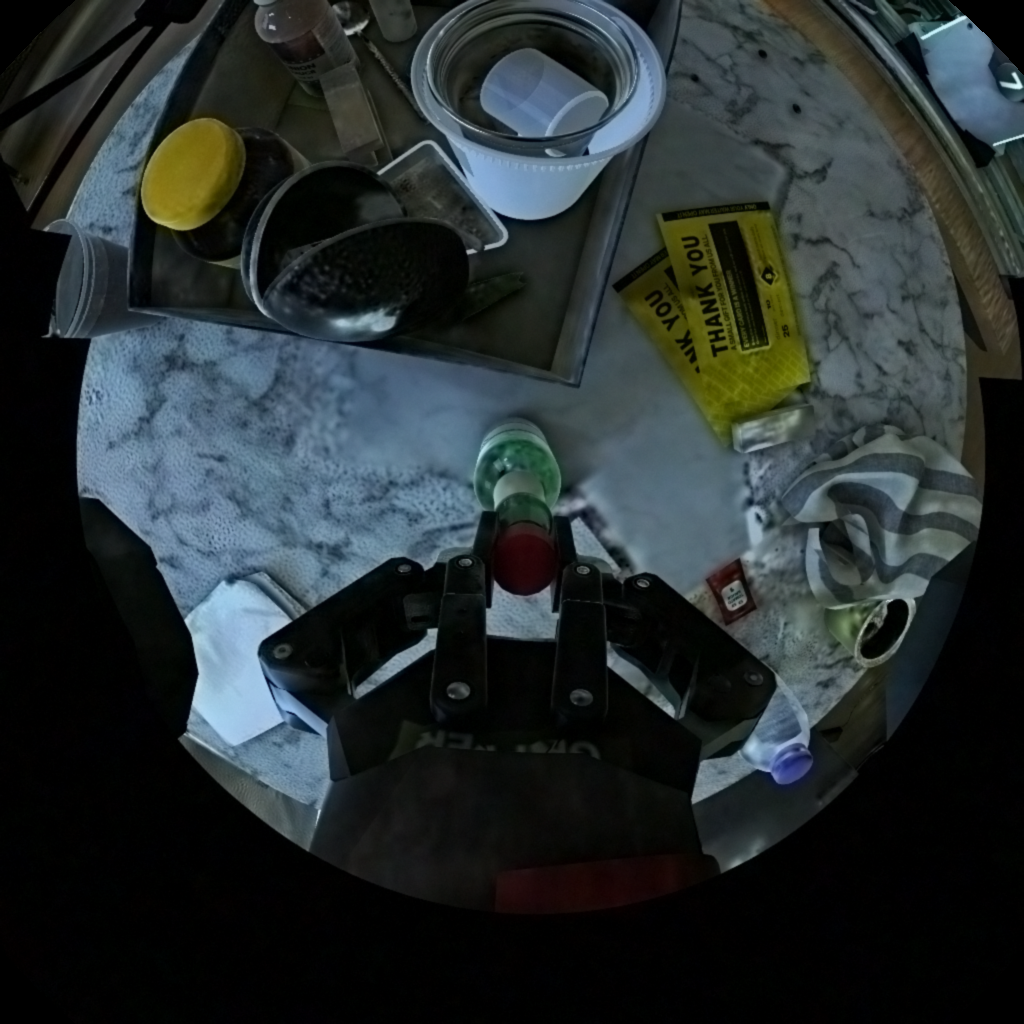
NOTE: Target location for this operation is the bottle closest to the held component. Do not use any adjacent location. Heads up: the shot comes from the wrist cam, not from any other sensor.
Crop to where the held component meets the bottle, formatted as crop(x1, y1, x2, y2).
crop(480, 490, 580, 590)
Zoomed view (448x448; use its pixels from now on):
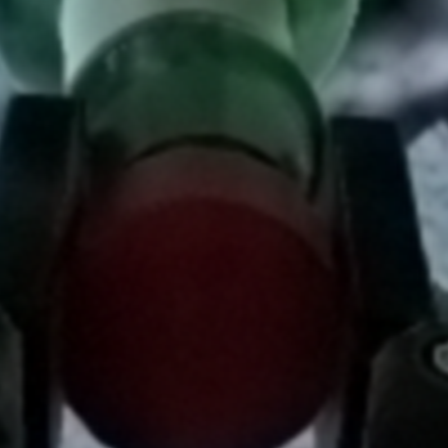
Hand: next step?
Tilt the held component's rear end 3° right and 4° away from the camera, pivoting on its leading end. Shift the held component 3.5 mm toward the camera. Then push it straight on.
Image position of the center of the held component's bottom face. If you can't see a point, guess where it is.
(198, 276)
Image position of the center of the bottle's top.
(200, 230)
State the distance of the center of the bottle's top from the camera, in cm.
17.6 cm
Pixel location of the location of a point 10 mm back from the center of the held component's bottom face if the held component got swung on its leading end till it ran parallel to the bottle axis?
(203, 326)
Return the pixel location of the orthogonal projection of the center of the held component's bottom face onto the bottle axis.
(201, 237)
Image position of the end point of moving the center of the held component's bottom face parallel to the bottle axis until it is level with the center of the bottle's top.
(197, 268)
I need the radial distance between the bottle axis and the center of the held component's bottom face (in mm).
3.5
